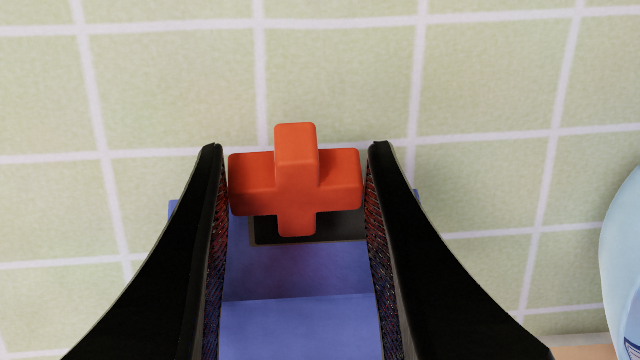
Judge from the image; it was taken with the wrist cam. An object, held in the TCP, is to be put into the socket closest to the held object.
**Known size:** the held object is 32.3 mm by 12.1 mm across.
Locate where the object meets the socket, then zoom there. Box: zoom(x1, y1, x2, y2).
zoom(150, 60, 450, 360)
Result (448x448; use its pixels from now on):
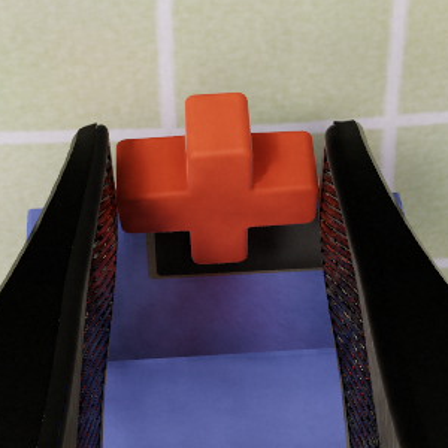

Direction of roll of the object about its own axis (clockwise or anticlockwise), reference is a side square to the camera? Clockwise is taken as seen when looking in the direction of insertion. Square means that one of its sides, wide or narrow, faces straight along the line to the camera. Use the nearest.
Anticlockwise

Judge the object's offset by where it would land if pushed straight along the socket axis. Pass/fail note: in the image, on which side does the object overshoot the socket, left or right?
Left

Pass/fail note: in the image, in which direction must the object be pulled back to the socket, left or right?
Right

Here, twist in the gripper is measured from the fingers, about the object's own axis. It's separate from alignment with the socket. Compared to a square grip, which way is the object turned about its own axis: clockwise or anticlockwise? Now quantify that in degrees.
2 degrees anticlockwise

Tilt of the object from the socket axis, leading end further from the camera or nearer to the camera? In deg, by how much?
8 degrees further

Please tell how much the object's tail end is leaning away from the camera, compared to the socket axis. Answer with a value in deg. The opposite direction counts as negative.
-8

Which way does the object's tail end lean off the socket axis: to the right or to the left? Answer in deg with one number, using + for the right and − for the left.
-1
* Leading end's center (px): (217, 236)
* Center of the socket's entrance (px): (248, 242)
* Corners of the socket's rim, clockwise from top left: (153, 219), (333, 210), (345, 266), (156, 276)
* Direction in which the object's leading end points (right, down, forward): [-0.03, 0.57, 0.82]
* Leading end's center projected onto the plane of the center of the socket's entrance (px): (217, 241)
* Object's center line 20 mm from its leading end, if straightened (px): (221, 158)
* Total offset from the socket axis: 5 mm
